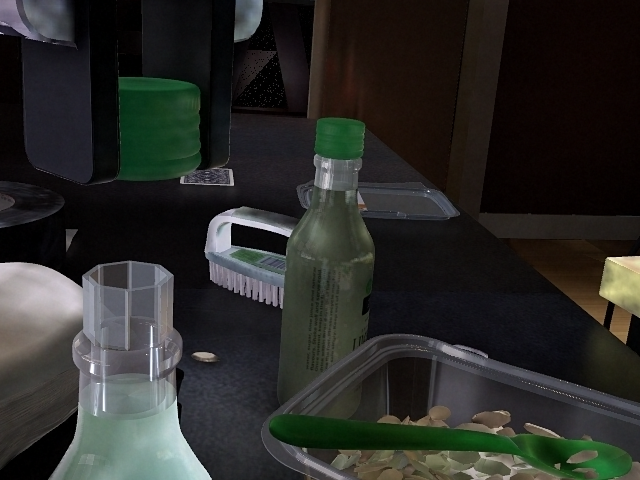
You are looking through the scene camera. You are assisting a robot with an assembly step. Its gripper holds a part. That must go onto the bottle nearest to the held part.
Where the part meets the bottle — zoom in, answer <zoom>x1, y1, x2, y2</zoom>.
<zoom>0, 0, 360, 360</zoom>
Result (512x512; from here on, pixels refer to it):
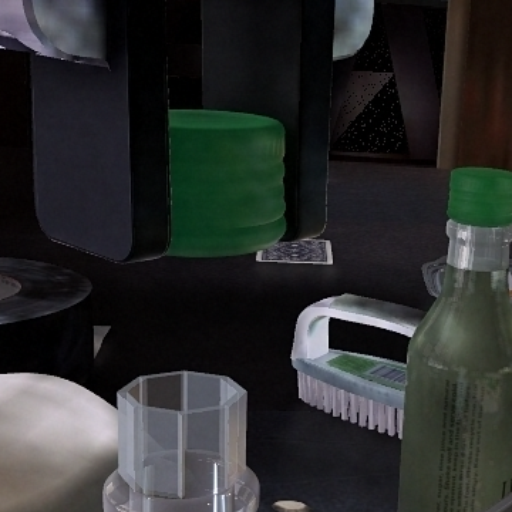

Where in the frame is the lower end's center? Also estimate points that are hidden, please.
(199, 239)

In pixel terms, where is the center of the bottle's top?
(182, 391)

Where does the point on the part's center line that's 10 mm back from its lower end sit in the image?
(198, 172)

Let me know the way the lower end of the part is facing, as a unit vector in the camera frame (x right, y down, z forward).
[-0.06, 0.95, 0.30]

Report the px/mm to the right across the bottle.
6.4

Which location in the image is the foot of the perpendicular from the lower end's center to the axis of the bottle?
(182, 229)

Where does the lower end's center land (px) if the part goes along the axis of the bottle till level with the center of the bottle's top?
(198, 407)

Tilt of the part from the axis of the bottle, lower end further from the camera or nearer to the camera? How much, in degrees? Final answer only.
0°

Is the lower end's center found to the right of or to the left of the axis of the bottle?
right

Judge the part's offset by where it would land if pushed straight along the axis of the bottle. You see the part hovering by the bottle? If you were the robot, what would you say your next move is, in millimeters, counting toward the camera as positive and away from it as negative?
-7 mm

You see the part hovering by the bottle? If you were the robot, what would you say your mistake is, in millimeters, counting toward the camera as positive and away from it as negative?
+7 mm
